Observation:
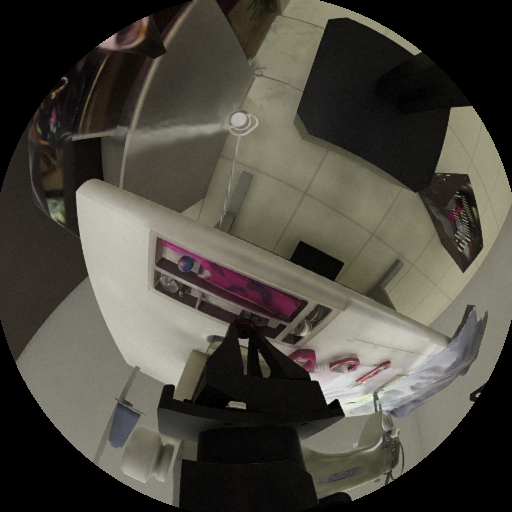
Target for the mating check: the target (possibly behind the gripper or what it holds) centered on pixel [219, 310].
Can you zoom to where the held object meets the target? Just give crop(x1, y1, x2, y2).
crop(150, 220, 320, 390)
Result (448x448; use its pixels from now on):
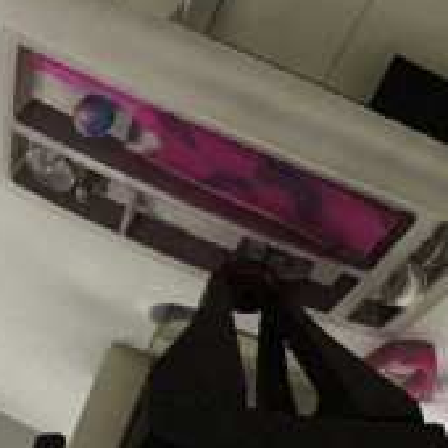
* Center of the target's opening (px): (184, 238)
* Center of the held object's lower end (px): (247, 277)
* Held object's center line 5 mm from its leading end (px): (247, 287)
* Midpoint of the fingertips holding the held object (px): (242, 290)
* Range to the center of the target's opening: 18.1 cm
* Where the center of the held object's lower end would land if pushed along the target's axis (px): (251, 257)
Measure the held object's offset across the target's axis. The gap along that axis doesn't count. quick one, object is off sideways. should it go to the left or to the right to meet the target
to the left
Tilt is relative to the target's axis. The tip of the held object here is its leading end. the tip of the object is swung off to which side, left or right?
left
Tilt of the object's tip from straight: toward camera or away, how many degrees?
Away, 10.5°
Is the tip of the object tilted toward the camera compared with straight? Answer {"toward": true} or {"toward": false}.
{"toward": false}
